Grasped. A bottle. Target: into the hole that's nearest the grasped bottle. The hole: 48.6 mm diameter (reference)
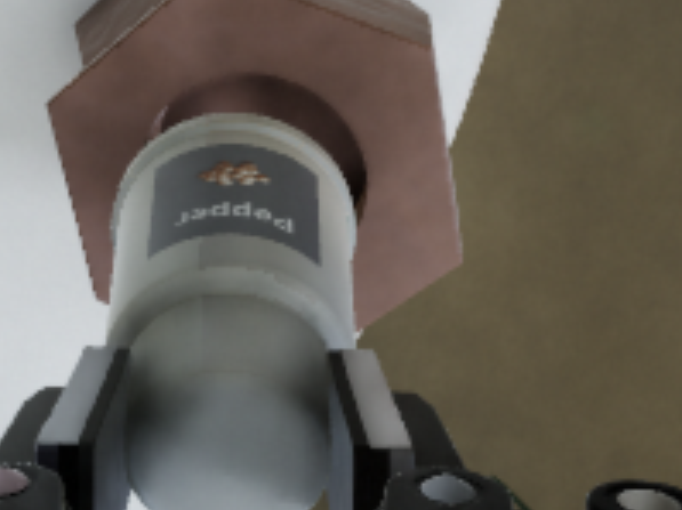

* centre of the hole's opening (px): (251, 183)
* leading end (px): (233, 222)
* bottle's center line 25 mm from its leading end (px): (231, 288)
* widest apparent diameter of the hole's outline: 229 px
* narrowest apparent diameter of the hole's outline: 209 px
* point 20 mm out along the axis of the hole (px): (237, 221)
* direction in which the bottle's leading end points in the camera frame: [0.04, -0.37, 0.93]
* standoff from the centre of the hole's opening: 22 mm
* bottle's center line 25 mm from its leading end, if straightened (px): (211, 281)
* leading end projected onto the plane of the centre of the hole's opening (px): (249, 181)
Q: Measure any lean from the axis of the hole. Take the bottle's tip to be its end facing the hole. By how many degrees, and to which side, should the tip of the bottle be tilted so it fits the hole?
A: 8.5° to the right
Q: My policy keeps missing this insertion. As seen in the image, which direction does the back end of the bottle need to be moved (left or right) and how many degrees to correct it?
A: Left, 8.5 degrees
